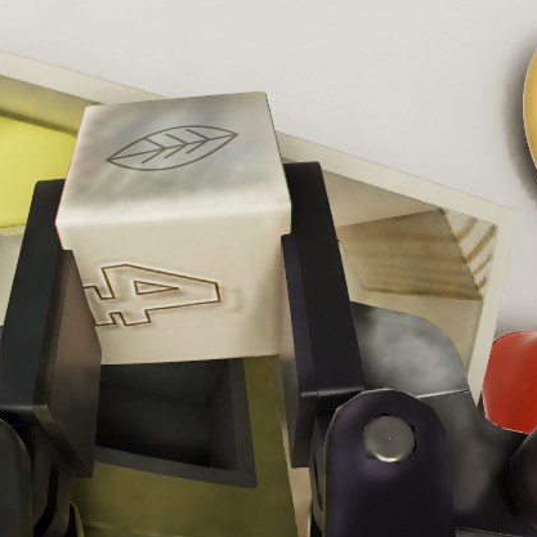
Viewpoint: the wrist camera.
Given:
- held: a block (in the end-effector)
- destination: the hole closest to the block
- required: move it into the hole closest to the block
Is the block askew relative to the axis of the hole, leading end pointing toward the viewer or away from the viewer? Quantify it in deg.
15 degrees away
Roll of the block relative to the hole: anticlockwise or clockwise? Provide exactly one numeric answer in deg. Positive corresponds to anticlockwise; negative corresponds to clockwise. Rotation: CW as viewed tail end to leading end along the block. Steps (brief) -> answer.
Across its leading end, its midline runs from (104, 299) to (277, 287)
Matched to the hole, that would run from (105, 298) to (277, 288)
So it's rolled about 1° anticlockwise
Final answer: 1
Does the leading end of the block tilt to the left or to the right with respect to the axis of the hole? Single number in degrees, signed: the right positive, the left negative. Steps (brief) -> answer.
Leading end at (190, 294)
20 mm back along its center line: (178, 200)
If it were straight, that would be at (226, 191)
The difference has a component of 41.4 px to the left
At about 6.6 px/mm, that's 41.4 / 6.6 = 6.3 mm
Its tail end leans asin(6.3 / 20) = 18° that way, so its leading end points to the right
Final answer: 18
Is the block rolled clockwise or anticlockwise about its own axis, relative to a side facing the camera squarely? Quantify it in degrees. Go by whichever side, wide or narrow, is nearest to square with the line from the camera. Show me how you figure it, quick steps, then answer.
Across its leading end, its midline runs from (104, 299) to (277, 287)
Square to the camera, that would run from (104, 304) to (276, 282)
So it's rolled about 4° clockwise
Final answer: 4 degrees clockwise
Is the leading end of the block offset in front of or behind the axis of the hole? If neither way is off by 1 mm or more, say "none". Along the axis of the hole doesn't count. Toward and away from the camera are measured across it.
in front
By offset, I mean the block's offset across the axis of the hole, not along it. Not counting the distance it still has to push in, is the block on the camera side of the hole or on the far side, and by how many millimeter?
On the camera side, 1.5 mm.
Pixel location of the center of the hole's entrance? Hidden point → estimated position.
(153, 392)
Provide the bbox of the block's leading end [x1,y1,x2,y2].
[96, 231, 288, 368]
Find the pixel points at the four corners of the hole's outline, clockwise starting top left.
(82, 322), (227, 354), (238, 471), (57, 437)
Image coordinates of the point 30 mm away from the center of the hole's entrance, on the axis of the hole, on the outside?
(196, 268)
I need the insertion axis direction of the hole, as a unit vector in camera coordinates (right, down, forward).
[-0.28, 0.87, 0.40]
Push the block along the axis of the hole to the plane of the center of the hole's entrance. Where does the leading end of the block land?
(153, 398)
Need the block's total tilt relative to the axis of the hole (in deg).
24
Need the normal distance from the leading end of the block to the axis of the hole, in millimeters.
1.5
